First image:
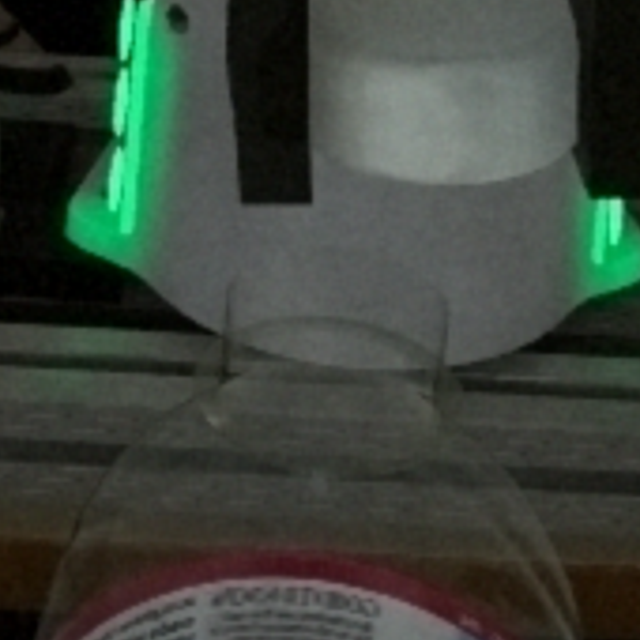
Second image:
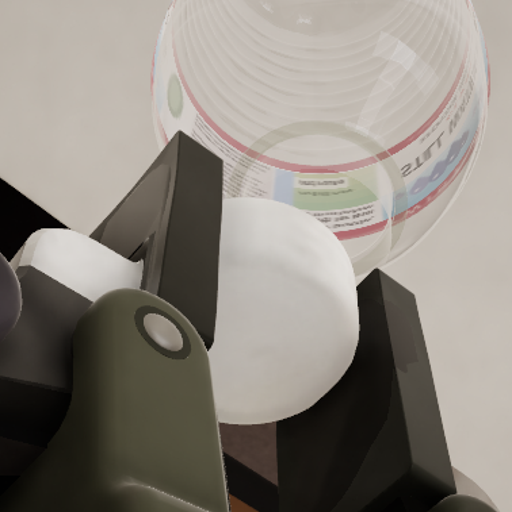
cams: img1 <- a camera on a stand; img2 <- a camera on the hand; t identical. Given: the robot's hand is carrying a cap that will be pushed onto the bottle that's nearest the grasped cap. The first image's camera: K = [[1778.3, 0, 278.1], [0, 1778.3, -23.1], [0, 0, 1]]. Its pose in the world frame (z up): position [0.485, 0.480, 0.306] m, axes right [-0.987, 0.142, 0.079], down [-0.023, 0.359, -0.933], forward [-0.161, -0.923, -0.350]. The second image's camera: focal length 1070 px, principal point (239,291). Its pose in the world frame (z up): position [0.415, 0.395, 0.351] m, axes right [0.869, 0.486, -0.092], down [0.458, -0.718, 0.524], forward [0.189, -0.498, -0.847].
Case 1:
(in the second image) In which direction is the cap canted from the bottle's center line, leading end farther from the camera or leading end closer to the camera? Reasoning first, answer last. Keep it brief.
If it were straight, the cap would be seen about 32° from end-on
It's seen about 34° from end-on
Its tail end leans 34 - 32 = 2° farther from the camera, so its leading end points closer to the camera
Answer: Closer
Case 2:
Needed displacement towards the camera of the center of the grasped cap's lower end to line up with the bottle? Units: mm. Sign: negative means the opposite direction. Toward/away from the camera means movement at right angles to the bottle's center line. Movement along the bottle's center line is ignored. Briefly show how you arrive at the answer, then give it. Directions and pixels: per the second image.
The second image: leading end at (245,291), bottle at (314,238)
The first image: leading end at (437,118), bottle at (338,301)
Let g be the gap along the axis, d the offset away from the second image's camera, and s the offset to the right in the second image
s ≈ -8.5 mm
In the second image it looks 7.4 mm out along the axis: 0.48 g + 0.87 d + 0.05 s = 7.4
In the first image it looks 18.6 mm out along the axis: 0.86 g + 0.4 d - 0.31 s = 18.6
Solving: g = 19.3 mm, d = -1.7 mm
Answer: -1.7
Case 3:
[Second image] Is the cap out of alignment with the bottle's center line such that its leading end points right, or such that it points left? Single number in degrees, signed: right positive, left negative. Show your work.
Leading end at (245,291)
10 mm back along its center line: (245,337)
If it were straight, that would be at (237,334)
The difference has a component of 7.4 px right
At about 8.22 px/mm, that's 7.4 / 8.22 = 0.9 mm
Its tail end leans asin(0.9 / 10) = 5° that way, so its leading end points left
Answer: -5
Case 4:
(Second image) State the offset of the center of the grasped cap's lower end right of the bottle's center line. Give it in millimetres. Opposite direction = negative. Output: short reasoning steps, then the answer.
Leading end at (245,291), bottle at (314,238)
Gap along the axis ≈ 19.4 mm
Pushed straight on, it lands at (256,221)
Its miss has a component of 58.9 px left
Scale that way ≈ 6.9 px/mm
Offset = 58.9 / 6.9 = 8.5 mm
Answer: -8.5
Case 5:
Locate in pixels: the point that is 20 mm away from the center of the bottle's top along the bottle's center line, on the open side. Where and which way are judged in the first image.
(357,120)
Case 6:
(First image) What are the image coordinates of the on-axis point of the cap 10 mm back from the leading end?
(439,24)
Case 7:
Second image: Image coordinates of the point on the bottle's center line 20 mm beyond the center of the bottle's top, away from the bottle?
(308,312)
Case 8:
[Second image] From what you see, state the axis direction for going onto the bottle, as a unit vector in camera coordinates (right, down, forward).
[0.09, -0.52, 0.85]
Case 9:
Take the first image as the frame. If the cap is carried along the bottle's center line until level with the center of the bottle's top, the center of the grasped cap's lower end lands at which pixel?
(416,290)
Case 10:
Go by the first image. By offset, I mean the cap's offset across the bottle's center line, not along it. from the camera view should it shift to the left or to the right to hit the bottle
to the left
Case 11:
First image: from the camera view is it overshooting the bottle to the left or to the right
to the right
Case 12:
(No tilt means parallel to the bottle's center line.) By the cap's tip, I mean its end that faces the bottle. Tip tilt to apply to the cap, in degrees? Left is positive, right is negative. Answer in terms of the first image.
+5°
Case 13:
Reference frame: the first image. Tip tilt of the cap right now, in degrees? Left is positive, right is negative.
-5°
